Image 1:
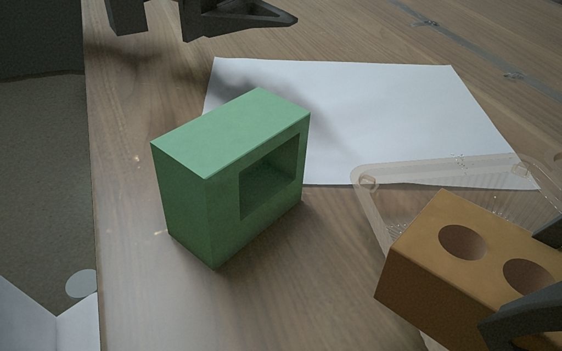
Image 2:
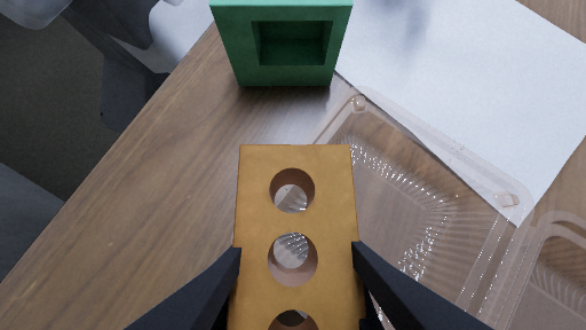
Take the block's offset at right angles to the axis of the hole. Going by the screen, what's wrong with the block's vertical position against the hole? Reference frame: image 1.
It's high

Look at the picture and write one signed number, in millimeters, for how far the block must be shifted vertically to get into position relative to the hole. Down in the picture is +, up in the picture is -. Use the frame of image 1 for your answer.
+8.1 mm

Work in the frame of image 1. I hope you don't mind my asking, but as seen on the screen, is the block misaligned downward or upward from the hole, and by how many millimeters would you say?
Upward, 8.1 mm

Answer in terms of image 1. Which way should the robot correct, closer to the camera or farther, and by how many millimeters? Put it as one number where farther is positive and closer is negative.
+9.7 mm
